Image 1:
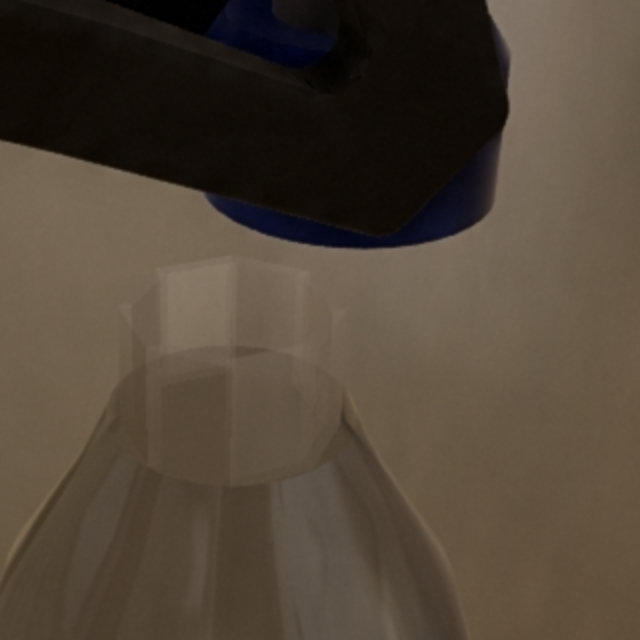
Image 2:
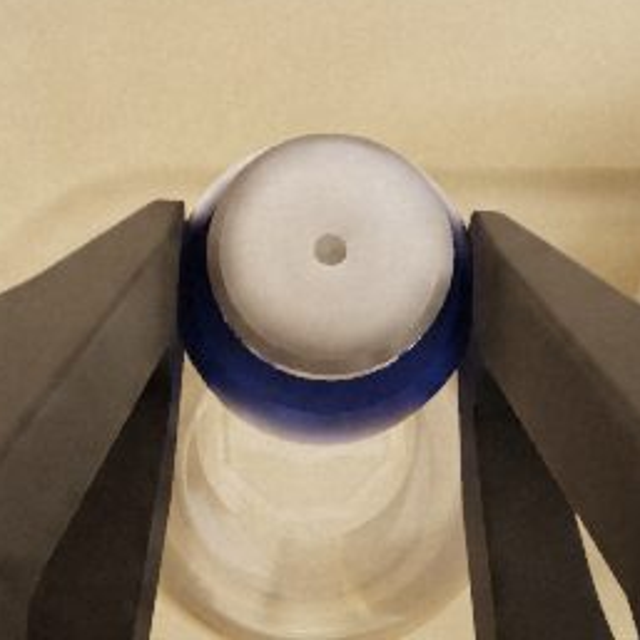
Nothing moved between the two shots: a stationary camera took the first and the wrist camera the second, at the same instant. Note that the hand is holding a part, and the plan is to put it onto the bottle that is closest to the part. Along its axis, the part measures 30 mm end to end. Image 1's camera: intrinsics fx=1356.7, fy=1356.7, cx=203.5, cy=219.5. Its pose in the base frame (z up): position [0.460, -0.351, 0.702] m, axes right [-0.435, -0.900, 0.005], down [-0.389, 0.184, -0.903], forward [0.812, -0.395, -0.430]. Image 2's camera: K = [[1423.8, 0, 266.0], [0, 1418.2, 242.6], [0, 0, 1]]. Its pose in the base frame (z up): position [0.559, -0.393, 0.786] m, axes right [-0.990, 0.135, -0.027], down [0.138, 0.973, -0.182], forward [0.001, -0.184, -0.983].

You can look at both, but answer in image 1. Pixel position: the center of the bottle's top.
[232, 307]
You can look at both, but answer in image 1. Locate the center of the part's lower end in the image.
[346, 182]
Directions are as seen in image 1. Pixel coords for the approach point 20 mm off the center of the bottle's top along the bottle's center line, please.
[235, 105]
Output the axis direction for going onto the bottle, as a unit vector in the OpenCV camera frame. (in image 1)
[0.00, 0.90, 0.43]
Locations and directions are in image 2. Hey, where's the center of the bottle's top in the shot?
[305, 421]
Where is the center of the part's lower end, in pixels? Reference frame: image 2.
[321, 305]
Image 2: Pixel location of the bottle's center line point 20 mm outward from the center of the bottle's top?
[305, 408]
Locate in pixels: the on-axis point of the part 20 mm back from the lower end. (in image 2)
[327, 271]
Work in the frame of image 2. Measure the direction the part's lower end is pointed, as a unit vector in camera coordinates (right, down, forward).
[0.02, 0.18, 0.98]
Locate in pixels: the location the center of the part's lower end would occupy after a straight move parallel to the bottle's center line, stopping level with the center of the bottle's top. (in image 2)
[320, 322]
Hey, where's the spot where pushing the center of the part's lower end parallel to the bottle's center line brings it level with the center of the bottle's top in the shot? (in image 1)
[340, 299]
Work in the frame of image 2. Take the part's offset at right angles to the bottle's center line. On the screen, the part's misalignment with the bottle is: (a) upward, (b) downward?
(a) upward
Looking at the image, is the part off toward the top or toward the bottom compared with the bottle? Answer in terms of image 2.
It's off toward the top of the image.
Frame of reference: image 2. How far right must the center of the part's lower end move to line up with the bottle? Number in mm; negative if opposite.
-1.6
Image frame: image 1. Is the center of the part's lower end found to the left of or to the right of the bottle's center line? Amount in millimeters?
10.0 mm right
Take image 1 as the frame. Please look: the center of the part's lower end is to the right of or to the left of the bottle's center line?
right
